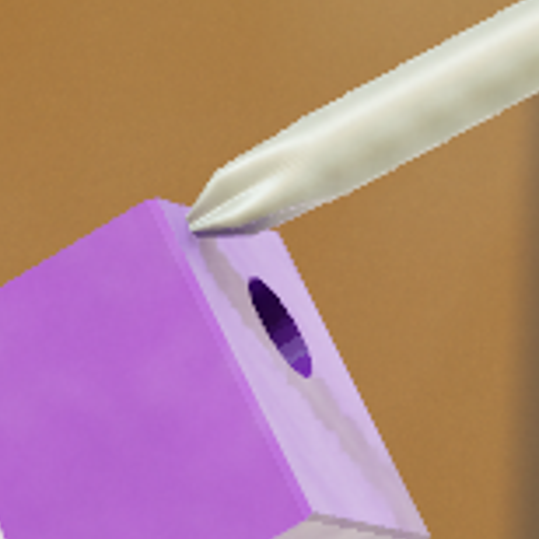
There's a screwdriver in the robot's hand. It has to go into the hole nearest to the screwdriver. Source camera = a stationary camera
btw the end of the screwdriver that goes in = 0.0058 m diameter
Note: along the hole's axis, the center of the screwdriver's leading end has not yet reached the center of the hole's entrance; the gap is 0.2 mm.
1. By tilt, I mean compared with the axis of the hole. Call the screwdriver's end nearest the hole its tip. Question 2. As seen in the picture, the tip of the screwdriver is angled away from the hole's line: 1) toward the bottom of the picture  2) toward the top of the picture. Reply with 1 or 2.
2
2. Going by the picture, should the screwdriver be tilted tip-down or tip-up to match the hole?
tip-down
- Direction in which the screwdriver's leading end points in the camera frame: [-0.88, 0.47, 0.11]
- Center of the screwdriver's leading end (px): x=190, y=227
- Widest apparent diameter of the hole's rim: 116 px
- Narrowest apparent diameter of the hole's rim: 30 px
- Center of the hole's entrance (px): x=280, y=327
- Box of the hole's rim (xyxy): [248, 277, 312, 377]
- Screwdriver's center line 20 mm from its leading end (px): x=456, y=85
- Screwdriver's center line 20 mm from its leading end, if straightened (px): x=443, y=77
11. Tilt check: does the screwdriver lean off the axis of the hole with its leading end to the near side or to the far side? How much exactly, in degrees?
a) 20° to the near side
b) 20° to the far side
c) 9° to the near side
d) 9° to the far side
c
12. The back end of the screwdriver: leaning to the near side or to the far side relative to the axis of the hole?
Far side
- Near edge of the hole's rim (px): x=267, y=335
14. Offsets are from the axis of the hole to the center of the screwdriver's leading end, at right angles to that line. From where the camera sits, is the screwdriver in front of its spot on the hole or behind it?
in front
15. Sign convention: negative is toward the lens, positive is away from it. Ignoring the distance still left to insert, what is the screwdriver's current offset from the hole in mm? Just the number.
-7.6
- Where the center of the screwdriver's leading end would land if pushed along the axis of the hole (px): x=187, y=229
